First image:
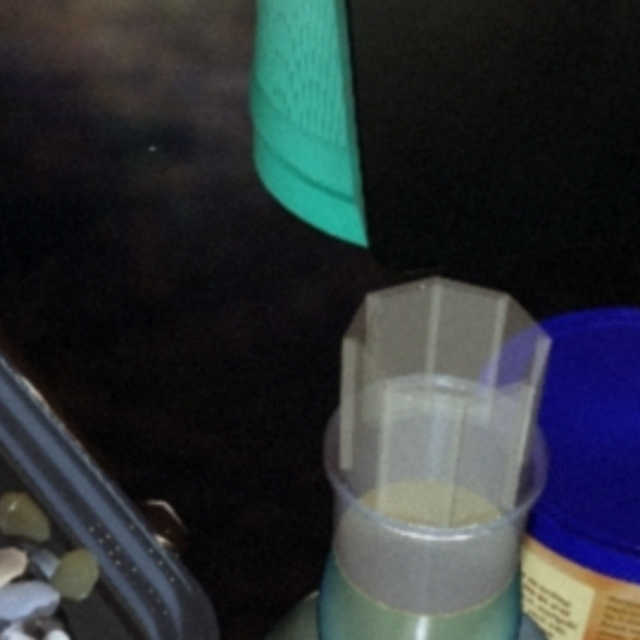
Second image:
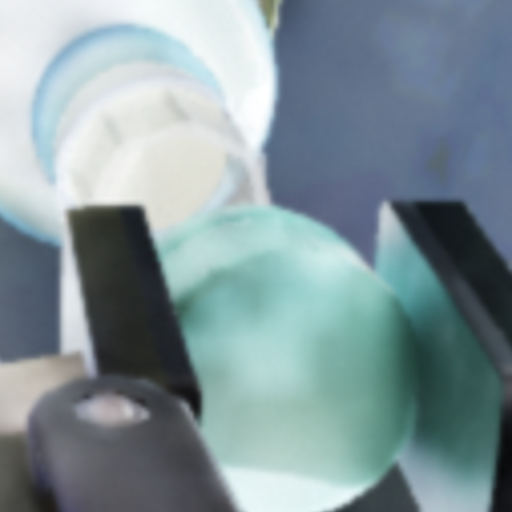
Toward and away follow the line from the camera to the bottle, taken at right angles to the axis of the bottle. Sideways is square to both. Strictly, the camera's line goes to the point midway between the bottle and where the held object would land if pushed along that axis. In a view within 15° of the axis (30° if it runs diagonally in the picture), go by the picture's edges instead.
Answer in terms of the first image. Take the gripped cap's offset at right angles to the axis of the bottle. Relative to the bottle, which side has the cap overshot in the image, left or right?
Left

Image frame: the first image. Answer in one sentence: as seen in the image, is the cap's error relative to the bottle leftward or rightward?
Its error is leftward.

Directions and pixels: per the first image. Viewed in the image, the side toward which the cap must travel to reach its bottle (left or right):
Right

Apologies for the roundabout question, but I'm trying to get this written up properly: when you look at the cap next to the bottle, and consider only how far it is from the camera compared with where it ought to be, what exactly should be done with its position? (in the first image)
Move it farther from the camera

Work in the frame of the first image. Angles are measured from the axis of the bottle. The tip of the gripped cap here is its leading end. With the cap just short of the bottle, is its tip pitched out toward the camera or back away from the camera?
Out toward the camera

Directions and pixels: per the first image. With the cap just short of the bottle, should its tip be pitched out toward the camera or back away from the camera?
Back away from the camera

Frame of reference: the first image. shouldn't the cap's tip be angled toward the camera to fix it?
no

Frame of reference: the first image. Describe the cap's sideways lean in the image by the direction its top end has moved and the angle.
Right, 4°

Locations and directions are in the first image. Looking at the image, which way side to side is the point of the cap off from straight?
Left
